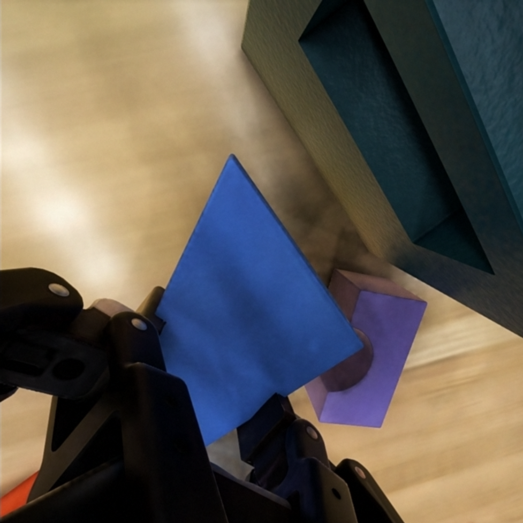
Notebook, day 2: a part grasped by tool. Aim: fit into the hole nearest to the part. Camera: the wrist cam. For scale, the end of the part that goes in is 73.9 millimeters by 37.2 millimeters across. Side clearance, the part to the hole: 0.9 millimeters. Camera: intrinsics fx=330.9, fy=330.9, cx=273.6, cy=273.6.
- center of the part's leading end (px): [297, 246]
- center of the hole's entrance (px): [390, 150]
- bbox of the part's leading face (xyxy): [232, 151, 366, 347]
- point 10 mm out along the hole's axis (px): [360, 173]
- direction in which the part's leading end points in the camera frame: [0.82, -0.56, -0.13]
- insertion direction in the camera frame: [0.80, -0.60, -0.06]

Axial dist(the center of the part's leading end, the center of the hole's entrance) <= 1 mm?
no
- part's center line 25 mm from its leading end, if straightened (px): [240, 289]
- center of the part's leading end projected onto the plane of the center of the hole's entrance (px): [379, 185]

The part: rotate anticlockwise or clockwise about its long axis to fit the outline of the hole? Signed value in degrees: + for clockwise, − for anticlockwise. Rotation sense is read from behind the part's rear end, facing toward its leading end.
-2

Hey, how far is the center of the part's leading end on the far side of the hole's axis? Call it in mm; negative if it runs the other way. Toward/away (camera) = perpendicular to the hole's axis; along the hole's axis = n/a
22

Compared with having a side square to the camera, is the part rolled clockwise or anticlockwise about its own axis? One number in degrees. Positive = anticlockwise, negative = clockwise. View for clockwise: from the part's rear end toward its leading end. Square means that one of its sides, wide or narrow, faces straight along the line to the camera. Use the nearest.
-20

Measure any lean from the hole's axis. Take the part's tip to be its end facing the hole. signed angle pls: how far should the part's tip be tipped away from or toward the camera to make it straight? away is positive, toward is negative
+4°

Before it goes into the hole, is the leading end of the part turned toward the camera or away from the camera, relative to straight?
toward

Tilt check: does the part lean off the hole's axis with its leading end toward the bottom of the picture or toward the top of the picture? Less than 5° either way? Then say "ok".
ok
